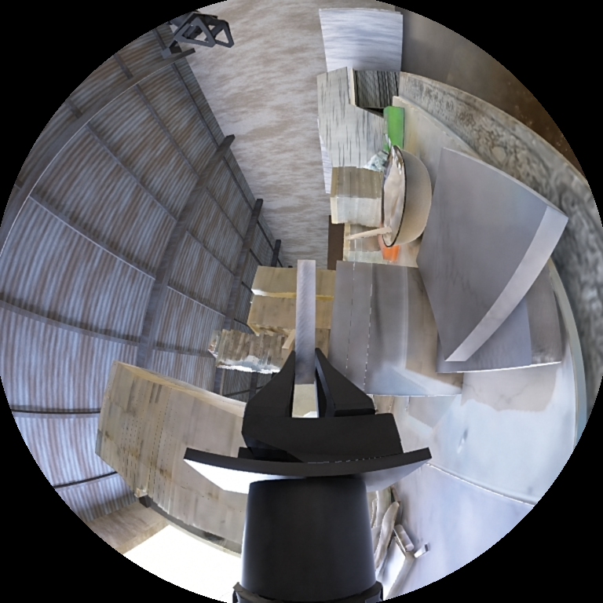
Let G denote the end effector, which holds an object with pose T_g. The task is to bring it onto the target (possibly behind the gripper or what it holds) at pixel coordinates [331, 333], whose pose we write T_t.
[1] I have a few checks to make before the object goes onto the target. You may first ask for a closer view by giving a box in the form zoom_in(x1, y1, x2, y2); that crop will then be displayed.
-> zoom_in(190, 230, 410, 450)
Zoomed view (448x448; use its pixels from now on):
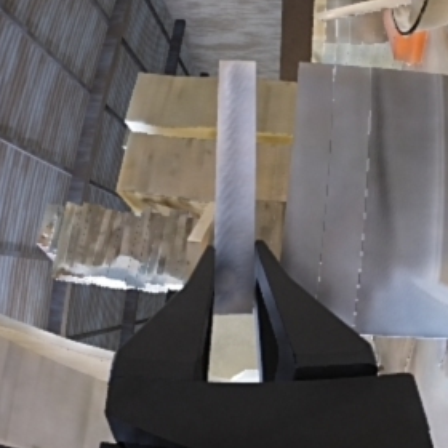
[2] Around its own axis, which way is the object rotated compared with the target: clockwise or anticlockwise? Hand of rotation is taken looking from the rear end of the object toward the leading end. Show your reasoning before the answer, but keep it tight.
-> Across its leading end, its midline runs from (244, 300) to (247, 98)
Matched to the target, that would run from (245, 300) to (247, 100)
So it's rolled about 3° clockwise
So: Clockwise
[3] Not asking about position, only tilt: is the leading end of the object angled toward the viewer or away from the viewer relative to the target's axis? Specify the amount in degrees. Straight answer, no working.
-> 11° away
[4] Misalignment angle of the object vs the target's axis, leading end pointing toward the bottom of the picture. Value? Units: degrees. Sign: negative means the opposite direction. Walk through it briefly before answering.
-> Leading end at (246, 196)
10 mm back along its center line: (225, 195)
If it were straight, that would be at (226, 194)
The difference has a component of 1.6 px toward the bottom of the picture
At about 2.04 px/mm, that's 1.6 / 2.04 = 0.8 mm
Its rear end leans asin(0.8 / 10) = 5° that way, so its leading end points toward the top of the picture
So: -5
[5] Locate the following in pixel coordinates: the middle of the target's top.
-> (289, 209)
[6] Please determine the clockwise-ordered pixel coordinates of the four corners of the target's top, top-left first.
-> (298, 60), (298, 142), (280, 310), (270, 329)
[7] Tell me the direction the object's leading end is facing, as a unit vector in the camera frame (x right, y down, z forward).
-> [1.00, 0.03, 0.02]
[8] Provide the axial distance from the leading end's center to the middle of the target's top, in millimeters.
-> 21.4
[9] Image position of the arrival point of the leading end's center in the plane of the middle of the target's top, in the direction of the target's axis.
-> (290, 200)
